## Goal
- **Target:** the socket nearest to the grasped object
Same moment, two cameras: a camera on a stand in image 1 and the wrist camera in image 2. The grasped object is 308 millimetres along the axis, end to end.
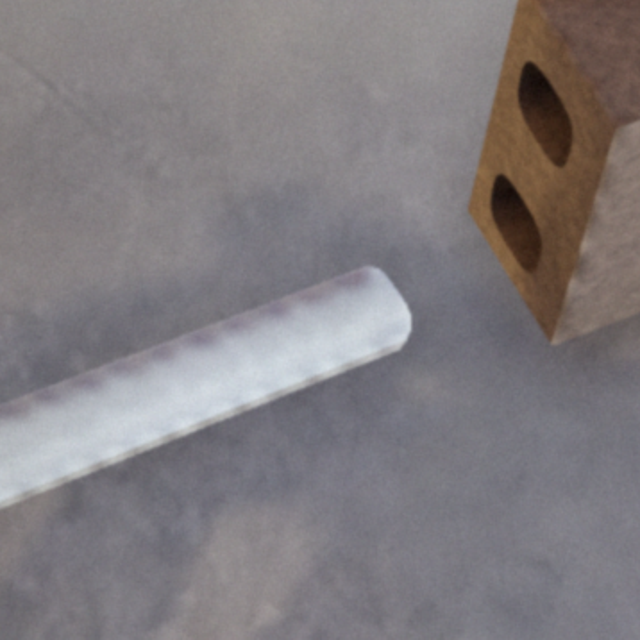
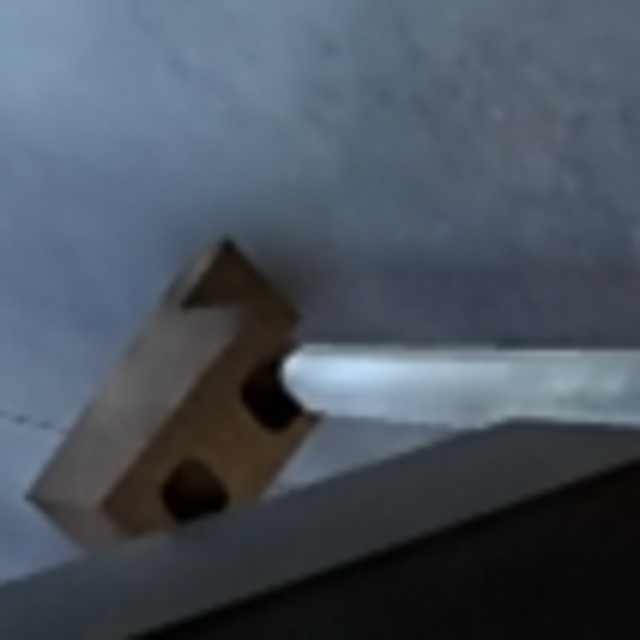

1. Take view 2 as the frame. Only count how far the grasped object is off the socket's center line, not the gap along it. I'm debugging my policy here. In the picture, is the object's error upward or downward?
Upward

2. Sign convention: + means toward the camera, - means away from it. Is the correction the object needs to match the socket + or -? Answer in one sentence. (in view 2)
The correction is -.

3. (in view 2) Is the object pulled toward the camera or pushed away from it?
pulled

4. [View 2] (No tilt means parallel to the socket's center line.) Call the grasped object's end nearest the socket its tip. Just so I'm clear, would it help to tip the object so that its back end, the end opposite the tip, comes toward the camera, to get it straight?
No

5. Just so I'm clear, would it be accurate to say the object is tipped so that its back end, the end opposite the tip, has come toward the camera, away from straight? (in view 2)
Yes

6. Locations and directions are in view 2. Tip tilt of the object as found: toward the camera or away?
As found, the tip is tilted 8° away from the camera.
